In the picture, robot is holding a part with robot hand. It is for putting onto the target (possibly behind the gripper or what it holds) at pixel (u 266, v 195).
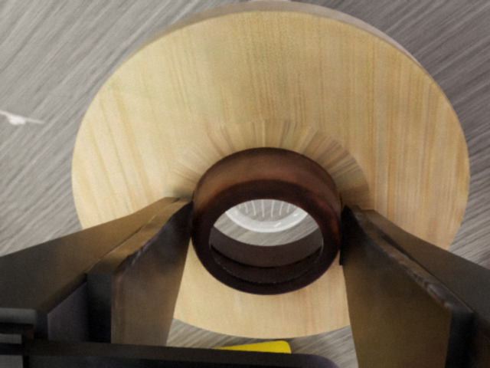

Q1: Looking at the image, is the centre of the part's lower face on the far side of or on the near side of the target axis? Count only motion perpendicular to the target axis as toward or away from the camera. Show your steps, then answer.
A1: Leading end at [266, 191], target at [266, 195]
Gap along the axis ≈ 2.1 mm
Pushed straight on, it lands at [266, 188]
Its miss has a component of 7.3 px to the near side
Scale that way ≈ 2.45 px/mm
Offset = 7.3 / 2.45 = 3.0 mm
Final answer: Near side
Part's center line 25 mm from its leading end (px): [265, 240]
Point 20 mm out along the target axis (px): [266, 232]
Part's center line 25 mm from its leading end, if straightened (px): [265, 240]
